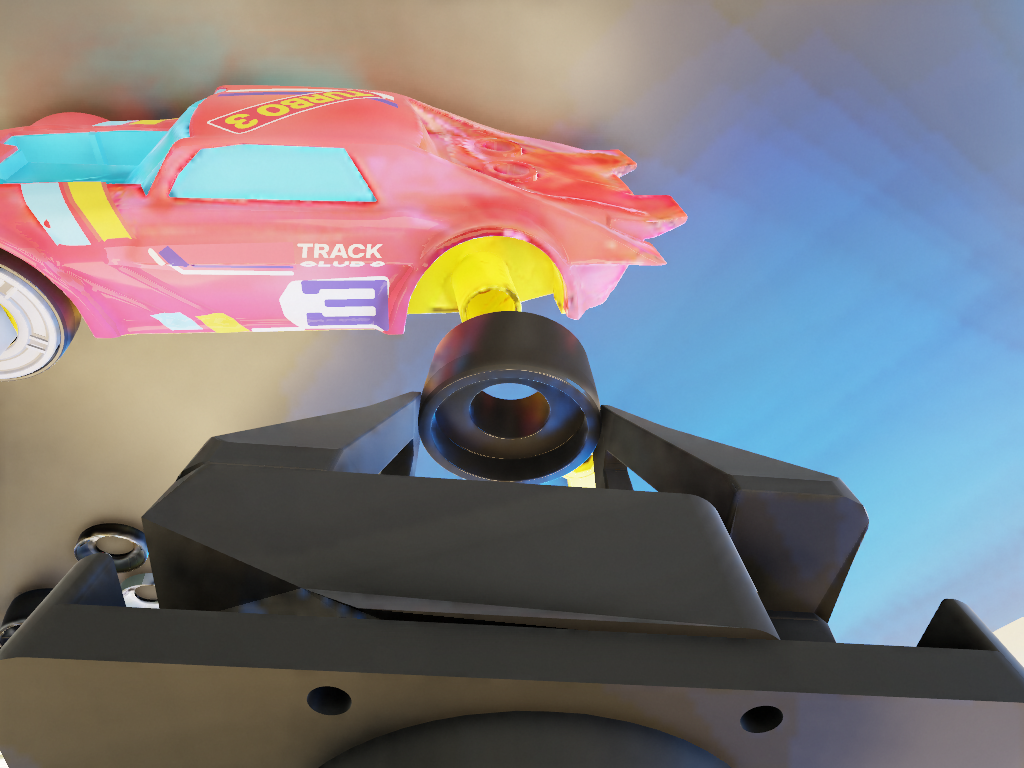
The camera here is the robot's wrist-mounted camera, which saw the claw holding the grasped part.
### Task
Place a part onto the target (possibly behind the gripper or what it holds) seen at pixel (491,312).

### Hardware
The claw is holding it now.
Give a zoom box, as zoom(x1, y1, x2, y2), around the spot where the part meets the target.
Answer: zoom(440, 260, 650, 470)
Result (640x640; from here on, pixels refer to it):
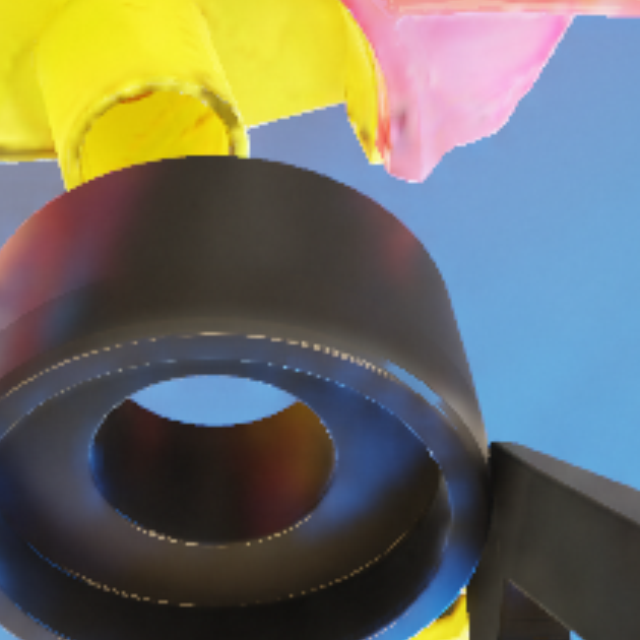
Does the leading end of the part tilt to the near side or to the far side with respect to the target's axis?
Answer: near side
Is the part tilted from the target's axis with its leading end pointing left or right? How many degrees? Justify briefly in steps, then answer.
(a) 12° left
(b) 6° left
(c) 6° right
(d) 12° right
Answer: Leading end at (214, 342)
20 mm back along its center line: (212, 505)
If it were straight, that would be at (259, 485)
The difference has a component of 51.5 px left
At about 11.85 px/mm, that's 51.5 / 11.85 = 4.3 mm
Its rear end leans asin(4.3 / 20) = 12° that way, so its leading end points right
Final answer: d
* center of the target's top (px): (156, 161)
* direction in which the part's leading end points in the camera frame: [0.01, -0.70, 0.71]
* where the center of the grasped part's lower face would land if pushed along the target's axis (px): (157, 161)
